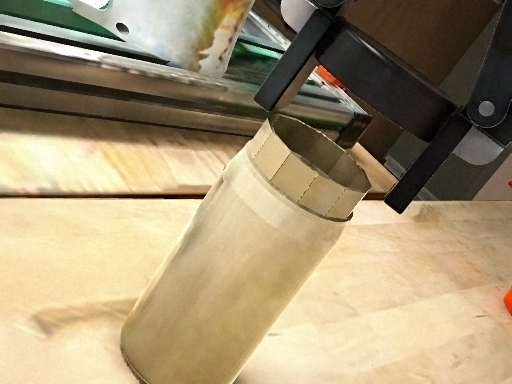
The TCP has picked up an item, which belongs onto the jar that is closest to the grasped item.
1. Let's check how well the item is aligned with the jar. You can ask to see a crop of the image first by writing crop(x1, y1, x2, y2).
crop(210, 0, 510, 300)
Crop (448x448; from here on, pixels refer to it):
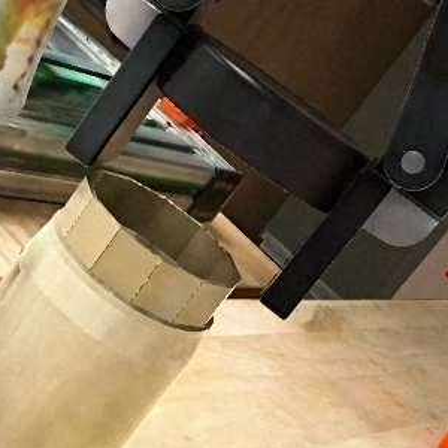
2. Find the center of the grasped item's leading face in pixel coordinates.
(243, 149)
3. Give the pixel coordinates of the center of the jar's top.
(164, 227)
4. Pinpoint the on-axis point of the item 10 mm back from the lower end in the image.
(271, 112)
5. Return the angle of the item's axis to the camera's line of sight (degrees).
85
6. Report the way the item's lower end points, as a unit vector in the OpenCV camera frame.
[-0.58, 0.78, 0.24]
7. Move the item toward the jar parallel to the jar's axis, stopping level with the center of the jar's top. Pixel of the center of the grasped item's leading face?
(177, 238)
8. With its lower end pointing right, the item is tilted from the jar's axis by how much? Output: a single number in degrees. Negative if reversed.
-1
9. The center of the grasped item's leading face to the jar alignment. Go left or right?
Left
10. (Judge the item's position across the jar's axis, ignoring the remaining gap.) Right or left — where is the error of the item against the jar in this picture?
Right
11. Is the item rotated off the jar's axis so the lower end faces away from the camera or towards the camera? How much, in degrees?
7° towards
